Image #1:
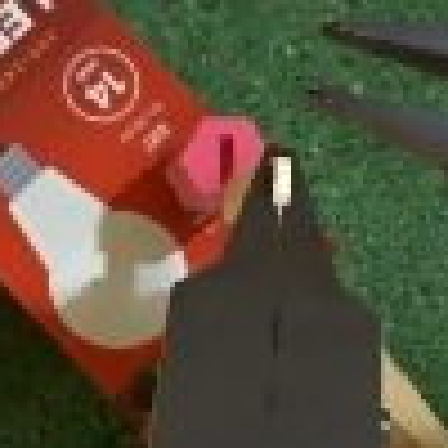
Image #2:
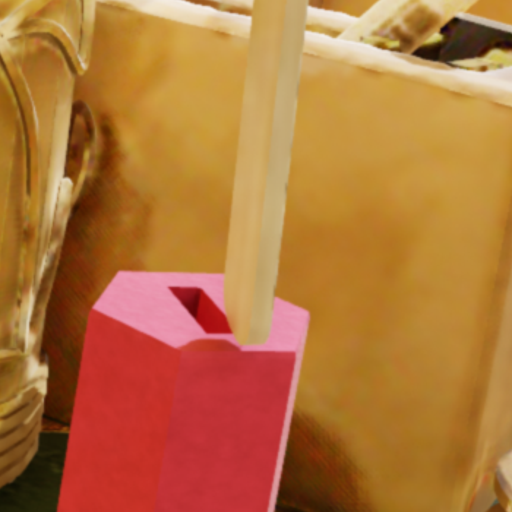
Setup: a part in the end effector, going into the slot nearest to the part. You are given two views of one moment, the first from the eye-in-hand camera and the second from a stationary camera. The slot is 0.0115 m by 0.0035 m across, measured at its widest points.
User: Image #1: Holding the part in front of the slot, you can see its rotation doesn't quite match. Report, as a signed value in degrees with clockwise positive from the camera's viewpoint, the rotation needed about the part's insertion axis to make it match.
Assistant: -6.8 degrees
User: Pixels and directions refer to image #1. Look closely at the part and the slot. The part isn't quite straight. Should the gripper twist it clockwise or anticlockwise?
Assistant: anticlockwise
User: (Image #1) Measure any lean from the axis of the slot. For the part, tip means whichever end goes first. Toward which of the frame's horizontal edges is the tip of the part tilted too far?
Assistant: Toward the top edge
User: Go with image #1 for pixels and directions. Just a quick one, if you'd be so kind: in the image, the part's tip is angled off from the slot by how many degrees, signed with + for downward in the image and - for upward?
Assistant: -2.8°
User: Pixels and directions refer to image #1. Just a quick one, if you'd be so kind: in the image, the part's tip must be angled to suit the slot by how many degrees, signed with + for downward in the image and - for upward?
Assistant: +2.8°
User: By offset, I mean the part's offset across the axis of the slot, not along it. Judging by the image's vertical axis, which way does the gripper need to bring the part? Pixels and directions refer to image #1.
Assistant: Up
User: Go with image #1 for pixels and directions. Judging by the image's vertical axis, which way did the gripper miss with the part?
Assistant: Down
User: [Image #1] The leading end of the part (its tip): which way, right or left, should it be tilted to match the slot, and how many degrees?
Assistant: Left, 5.1°
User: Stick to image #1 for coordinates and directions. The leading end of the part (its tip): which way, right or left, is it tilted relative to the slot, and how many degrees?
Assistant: Right, 5.1°
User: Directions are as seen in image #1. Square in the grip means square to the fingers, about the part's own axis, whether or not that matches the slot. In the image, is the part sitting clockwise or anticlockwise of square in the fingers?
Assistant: anticlockwise
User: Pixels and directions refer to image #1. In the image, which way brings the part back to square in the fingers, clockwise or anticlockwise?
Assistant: clockwise
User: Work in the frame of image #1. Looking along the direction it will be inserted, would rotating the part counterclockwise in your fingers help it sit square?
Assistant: No
